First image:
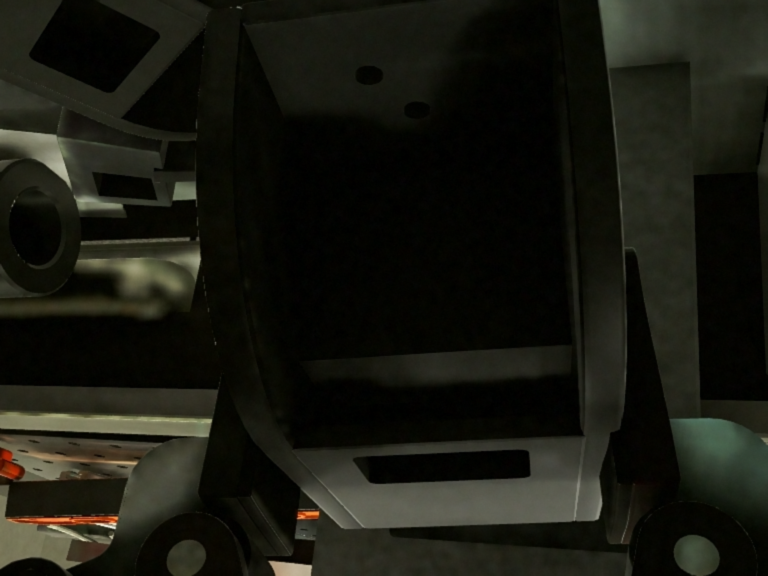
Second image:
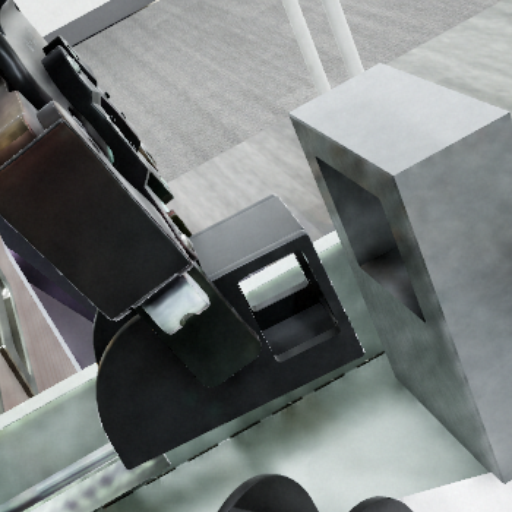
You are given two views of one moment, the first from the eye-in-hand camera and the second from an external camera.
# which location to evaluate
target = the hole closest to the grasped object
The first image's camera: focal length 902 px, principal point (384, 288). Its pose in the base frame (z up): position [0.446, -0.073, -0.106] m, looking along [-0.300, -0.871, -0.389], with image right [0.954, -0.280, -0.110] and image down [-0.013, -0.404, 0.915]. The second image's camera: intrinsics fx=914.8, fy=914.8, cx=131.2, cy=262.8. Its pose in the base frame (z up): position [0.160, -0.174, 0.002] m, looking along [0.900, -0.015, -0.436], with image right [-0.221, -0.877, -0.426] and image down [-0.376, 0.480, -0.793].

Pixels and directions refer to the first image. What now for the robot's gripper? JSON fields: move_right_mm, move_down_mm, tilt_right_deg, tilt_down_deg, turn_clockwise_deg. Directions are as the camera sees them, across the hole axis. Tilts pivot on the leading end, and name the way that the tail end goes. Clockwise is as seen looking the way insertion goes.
{"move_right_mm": 6.2, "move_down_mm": -1.1, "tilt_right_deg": -7, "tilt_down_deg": 1, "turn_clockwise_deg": 7}
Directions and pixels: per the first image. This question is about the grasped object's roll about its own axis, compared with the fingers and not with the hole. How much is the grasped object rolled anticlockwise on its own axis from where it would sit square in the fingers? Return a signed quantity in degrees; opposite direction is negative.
+1
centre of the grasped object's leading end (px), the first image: (462, 401)
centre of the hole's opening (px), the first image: (513, 423)
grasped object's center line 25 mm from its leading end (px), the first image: (449, 351)
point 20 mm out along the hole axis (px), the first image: (496, 394)
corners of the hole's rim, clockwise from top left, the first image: (411, 315), (634, 313), (635, 554), (388, 536)
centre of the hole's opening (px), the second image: (368, 236)
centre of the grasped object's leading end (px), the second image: (318, 269)
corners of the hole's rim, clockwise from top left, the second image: (314, 155), (379, 198), (426, 324), (359, 267)
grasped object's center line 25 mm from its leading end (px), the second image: (248, 304)
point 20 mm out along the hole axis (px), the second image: (315, 265)
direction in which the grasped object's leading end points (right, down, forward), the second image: [0.88, -0.46, -0.11]
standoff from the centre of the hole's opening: 20.7 mm
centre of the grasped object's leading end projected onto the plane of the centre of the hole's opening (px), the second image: (375, 238)
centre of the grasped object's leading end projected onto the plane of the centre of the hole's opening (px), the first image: (483, 431)
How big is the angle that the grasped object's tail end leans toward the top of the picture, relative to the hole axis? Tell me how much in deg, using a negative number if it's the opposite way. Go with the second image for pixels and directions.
+2
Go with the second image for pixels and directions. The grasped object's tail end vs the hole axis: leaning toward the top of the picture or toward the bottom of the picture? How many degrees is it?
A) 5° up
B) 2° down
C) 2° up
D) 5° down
C
